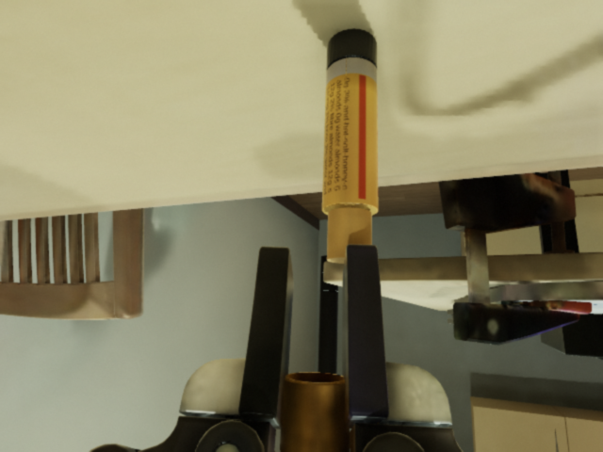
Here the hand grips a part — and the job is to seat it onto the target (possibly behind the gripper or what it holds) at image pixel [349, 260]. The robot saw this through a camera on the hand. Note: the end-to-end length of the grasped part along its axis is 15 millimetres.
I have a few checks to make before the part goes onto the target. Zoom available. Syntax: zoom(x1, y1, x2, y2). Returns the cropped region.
zoom(190, 142, 500, 452)
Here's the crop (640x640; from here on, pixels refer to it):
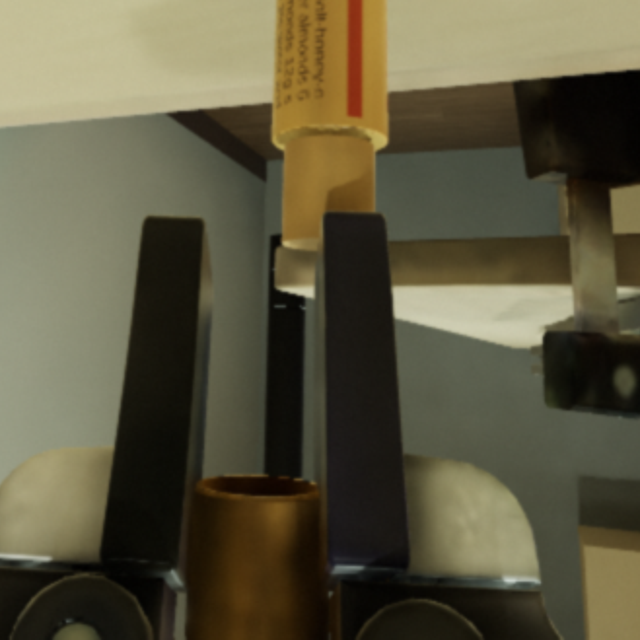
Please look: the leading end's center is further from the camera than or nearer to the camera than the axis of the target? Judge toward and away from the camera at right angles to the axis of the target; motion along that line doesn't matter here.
Nearer
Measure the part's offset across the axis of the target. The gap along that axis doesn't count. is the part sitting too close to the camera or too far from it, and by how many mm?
too close to the camera, 5.2 mm
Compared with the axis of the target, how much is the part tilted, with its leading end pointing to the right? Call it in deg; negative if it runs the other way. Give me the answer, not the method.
-1
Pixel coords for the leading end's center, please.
(259, 485)
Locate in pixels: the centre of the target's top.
(328, 245)
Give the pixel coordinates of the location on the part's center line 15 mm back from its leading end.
(256, 635)
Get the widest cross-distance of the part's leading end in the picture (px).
138 px
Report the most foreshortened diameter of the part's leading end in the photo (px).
24 px
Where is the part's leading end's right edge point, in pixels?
(328, 488)
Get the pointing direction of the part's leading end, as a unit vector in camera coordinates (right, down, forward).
[0.03, -0.97, 0.23]
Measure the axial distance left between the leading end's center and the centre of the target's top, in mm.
27.8 mm
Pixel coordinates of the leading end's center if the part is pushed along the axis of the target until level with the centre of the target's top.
(266, 237)
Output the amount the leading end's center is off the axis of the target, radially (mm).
9.1 mm
